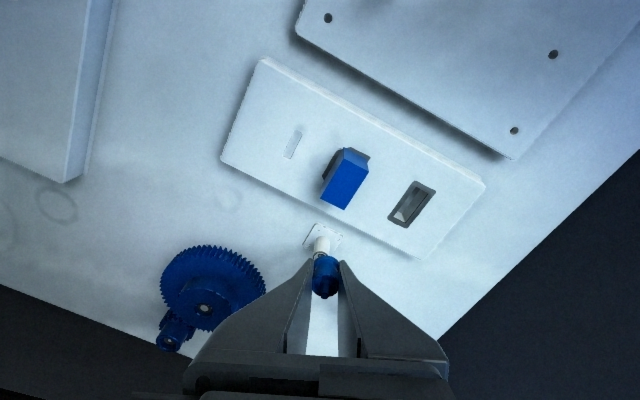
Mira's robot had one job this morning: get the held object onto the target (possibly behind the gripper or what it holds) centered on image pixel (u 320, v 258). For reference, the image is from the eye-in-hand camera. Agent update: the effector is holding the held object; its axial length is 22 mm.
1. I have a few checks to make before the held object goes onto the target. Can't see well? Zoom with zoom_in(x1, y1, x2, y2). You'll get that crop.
zoom_in(270, 230, 370, 330)
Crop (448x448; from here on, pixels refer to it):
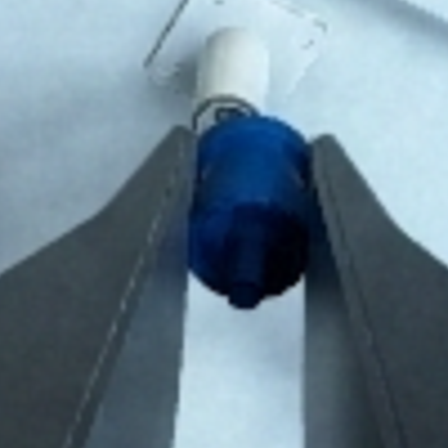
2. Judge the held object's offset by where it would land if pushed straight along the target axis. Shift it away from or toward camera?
Toward
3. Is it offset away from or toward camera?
Away
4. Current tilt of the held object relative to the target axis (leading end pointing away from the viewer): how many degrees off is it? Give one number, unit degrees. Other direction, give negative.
+4
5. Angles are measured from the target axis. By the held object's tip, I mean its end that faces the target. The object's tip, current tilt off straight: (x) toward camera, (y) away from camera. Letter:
y
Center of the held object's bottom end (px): [252, 167]
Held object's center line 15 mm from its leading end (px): [247, 251]
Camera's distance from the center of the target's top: 16.2 cm
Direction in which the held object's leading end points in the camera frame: [0.06, -0.38, 0.92]
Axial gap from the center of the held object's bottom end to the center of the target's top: 2.9 mm
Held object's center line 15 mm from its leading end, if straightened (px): [245, 259]
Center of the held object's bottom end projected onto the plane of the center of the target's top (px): [253, 151]
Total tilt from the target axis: 4 degrees
